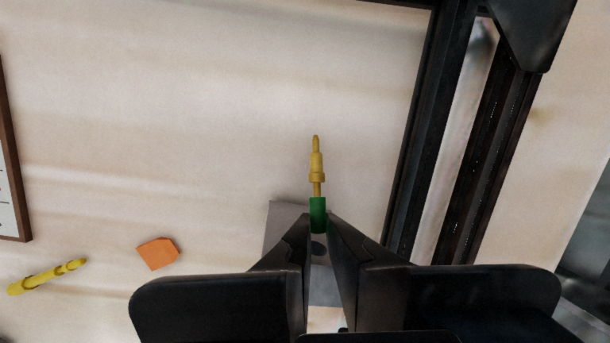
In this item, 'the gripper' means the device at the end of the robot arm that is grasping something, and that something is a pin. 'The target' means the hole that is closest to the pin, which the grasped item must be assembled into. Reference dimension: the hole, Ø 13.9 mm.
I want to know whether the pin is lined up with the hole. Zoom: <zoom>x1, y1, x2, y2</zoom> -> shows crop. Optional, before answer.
<zoom>260, 150, 400, 290</zoom>
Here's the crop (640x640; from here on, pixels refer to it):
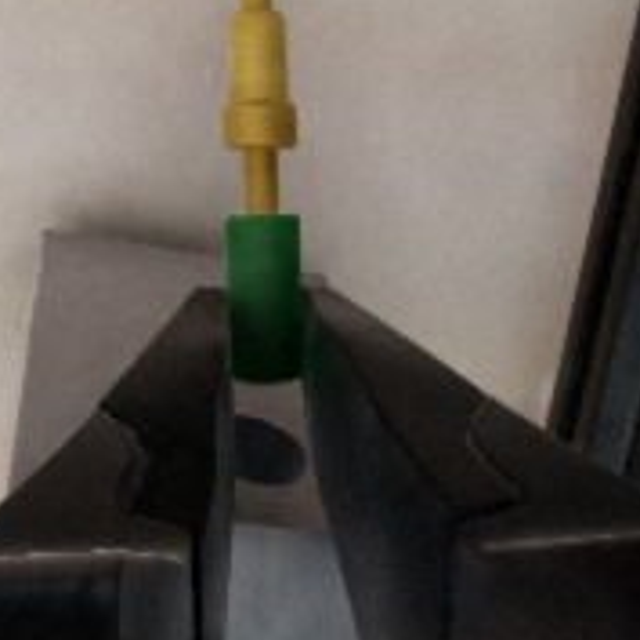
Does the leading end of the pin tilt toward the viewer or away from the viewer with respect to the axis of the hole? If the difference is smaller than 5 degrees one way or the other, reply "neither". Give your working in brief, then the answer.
If it were straight, the pin would be seen about 61° from end-on
It's seen about 76° from end-on
Its rear end leans 76 - 61 = 15° away from the viewer, so its leading end points toward the viewer
Answer: toward
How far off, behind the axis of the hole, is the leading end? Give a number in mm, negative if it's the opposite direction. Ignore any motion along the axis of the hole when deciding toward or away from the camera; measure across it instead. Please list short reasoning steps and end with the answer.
Leading end at [265, 375], hole at [255, 448]
Gap along the axis ≈ 11.7 mm
Pushed straight in, it lands at [243, 456]
Its miss has a component of 11.7 px toward the viewer
Scale that way ≈ 4.61 px/mm
Offset = 11.7 / 4.61 = 2.5 mm
Answer: -2.5
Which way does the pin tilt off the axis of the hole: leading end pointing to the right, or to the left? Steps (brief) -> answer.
Leading end at [265, 375]
30 mm back along its center line: [259, 133]
If it were straight, that would be at [327, 149]
The difference has a component of 72.9 px to the left
At about 8.23 px/mm, that's 72.9 / 8.23 = 8.9 mm
Its rear end leans asin(8.9 / 30) = 17° that way, so its leading end points to the right
Answer: right
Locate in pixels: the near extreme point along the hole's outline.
[246, 480]
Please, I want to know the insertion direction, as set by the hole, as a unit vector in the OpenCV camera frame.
[-0.23, 0.95, 0.22]
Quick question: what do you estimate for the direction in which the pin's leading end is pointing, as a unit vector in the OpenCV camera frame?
[0.02, 1.00, -0.07]
